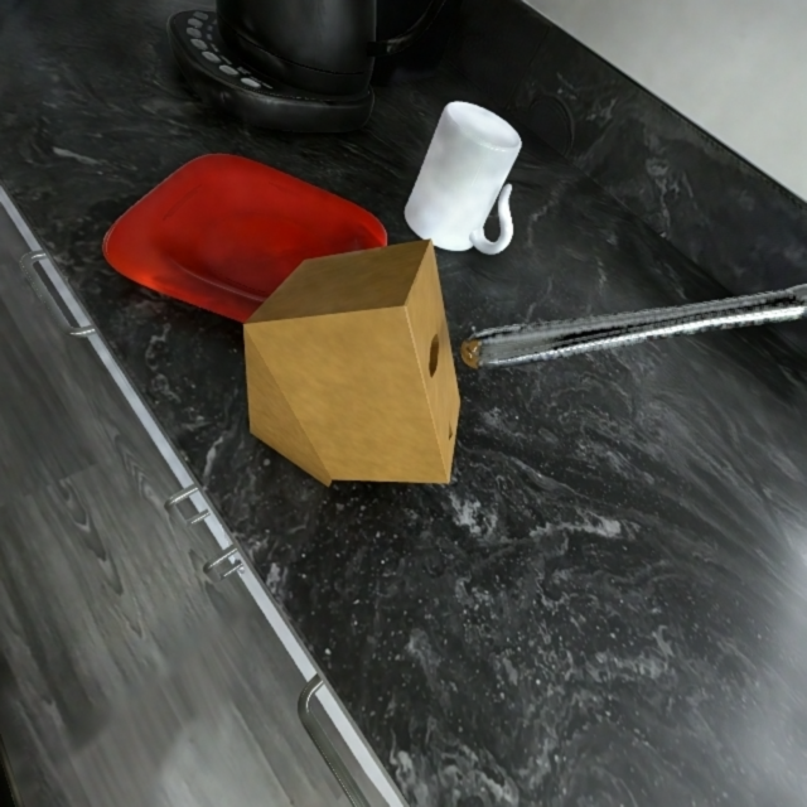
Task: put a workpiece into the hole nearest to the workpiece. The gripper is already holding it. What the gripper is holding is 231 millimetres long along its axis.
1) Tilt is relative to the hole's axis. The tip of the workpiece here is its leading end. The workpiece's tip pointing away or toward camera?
toward

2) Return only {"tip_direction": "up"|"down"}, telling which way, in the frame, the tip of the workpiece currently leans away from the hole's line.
{"tip_direction": "down"}
